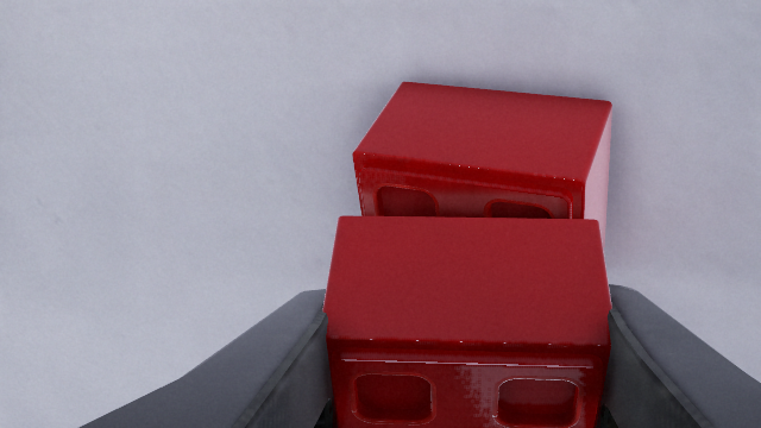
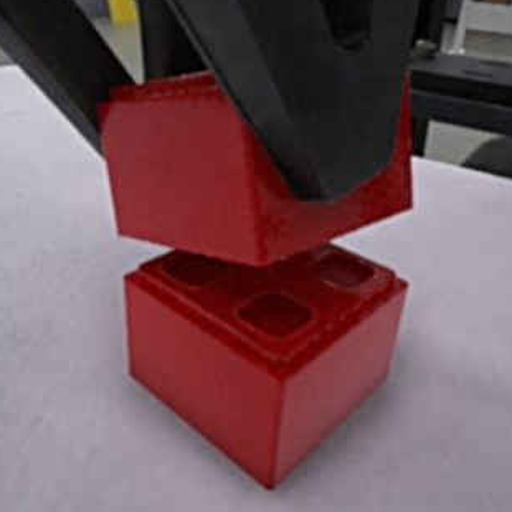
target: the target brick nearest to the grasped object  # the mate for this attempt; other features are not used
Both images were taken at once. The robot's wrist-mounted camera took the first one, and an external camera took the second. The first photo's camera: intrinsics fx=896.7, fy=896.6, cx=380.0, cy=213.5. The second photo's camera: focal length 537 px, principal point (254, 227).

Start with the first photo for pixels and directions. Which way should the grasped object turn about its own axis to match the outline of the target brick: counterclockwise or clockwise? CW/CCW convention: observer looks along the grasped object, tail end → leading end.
Counterclockwise
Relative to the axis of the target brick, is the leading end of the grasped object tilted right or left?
Left
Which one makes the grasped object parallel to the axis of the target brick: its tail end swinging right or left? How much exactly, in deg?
Left, 17°
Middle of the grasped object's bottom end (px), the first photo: (465, 304)
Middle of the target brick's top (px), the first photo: (464, 266)
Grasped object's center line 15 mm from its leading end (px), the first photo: (464, 399)
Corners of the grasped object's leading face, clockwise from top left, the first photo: (337, 214), (600, 218), (575, 381), (355, 374)
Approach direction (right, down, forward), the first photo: [0.36, -0.60, 0.72]
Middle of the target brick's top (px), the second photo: (269, 268)
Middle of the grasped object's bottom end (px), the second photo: (263, 222)
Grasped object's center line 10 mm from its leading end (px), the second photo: (256, 153)
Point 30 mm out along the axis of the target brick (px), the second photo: (286, 60)
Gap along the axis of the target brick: 6.7 mm
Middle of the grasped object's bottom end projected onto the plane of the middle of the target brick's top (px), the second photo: (260, 262)
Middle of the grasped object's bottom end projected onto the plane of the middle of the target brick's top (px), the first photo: (479, 271)
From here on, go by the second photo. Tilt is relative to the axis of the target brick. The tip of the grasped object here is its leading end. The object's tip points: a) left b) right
b
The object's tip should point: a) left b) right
a
